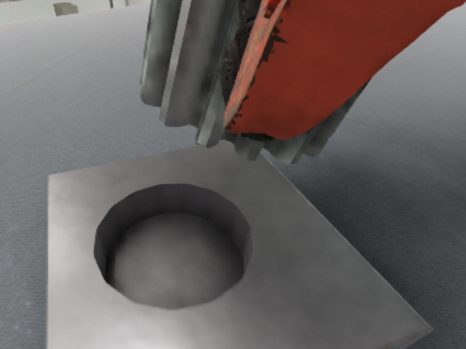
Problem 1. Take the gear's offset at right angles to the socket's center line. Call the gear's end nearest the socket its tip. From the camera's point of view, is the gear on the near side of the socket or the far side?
The far side.
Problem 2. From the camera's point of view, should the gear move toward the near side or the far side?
Toward the near side.
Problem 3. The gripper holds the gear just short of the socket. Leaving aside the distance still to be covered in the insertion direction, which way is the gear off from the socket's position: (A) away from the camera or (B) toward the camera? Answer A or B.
A
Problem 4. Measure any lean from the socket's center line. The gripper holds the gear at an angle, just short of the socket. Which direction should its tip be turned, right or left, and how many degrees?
Right, 14 degrees
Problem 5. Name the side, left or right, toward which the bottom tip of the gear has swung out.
left
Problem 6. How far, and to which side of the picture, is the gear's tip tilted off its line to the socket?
14° to the left
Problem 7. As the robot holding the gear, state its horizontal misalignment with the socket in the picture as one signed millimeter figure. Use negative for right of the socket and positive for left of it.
-14 mm
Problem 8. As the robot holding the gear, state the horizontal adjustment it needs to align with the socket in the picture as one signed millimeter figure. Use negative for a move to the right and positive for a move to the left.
+14 mm
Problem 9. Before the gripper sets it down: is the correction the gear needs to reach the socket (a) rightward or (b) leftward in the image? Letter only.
b
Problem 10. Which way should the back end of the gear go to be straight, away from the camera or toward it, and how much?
Toward the camera, 2 degrees.
